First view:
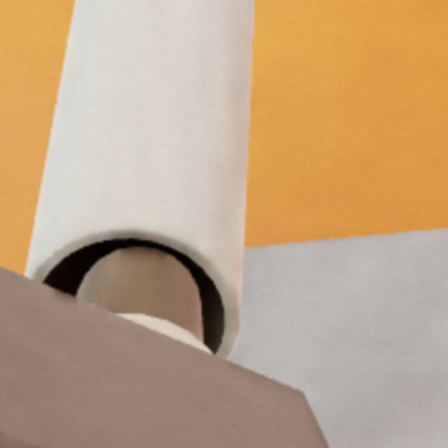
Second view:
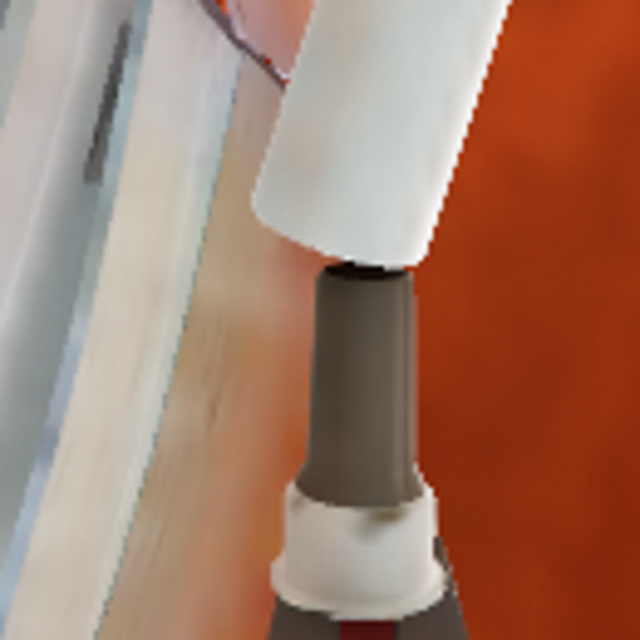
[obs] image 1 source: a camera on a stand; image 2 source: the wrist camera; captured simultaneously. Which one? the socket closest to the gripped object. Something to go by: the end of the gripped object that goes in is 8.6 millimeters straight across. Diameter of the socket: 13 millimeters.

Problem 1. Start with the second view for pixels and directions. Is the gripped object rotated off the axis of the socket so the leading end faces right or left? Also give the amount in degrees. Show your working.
Leading end at (365,270)
20 mm back along its center line: (359,499)
If it were straight, that would be at (297,482)
The difference has a component of 64.4 px right
At about 11.73 px/mm, that's 64.4 / 11.73 = 5.5 mm
Its tail end leans asin(5.5 / 20) = 16° that way, so its leading end points left
Answer: left, 16 degrees
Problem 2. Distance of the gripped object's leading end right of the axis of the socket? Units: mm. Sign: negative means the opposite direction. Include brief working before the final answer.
Leading end at (365,270), socket at (336,229)
Gap along the axis ≈ 2.6 mm
Pushed straight in, it lands at (374,242)
Its miss has a component of 40.2 px right
Scale that way ≈ 12.05 px/mm
Offset = 40.2 / 12.05 = 3.3 mm
Answer: 3.3
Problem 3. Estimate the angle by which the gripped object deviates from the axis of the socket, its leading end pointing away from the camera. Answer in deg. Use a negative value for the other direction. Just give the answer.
3
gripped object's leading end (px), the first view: (138,305)
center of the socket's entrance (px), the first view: (128,322)
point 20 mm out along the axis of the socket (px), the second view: (268,443)
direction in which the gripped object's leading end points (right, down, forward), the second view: [0.02, -0.99, -0.14]
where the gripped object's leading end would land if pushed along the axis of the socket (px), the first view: (141,282)
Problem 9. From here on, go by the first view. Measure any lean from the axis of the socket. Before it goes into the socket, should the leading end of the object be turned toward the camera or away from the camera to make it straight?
toward
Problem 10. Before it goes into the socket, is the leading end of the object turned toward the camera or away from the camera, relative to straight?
away
